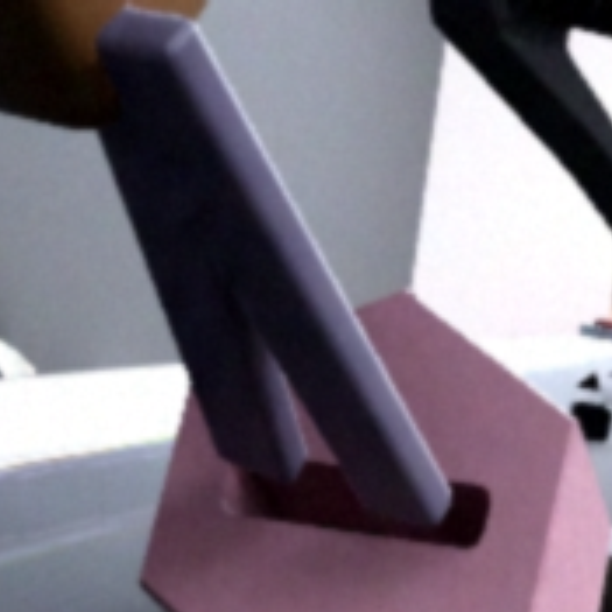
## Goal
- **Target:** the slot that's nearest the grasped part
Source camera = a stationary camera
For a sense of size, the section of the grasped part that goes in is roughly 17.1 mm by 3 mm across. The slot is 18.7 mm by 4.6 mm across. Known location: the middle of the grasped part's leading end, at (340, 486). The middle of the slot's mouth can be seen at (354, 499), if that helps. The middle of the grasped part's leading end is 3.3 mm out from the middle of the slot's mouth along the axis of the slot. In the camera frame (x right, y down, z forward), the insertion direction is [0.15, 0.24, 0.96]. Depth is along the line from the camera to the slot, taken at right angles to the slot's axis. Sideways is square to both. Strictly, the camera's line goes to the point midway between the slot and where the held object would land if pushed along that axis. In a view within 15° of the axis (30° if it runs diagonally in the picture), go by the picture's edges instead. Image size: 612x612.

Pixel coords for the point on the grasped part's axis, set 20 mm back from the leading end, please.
(238, 294)

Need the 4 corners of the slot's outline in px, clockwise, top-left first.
(233, 450), (494, 487), (480, 550), (217, 512)

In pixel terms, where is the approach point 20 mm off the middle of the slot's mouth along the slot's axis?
(278, 371)

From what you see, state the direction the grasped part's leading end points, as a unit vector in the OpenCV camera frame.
[0.22, 0.43, 0.88]

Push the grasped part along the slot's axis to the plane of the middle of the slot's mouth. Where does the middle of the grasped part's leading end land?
(351, 505)

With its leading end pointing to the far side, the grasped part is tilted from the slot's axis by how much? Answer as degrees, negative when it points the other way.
-12

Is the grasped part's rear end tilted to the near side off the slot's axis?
No

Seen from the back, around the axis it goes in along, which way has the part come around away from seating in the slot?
Clockwise

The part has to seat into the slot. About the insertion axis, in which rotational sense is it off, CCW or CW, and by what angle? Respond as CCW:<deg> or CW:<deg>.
CW:11

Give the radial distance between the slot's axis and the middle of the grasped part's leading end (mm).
0
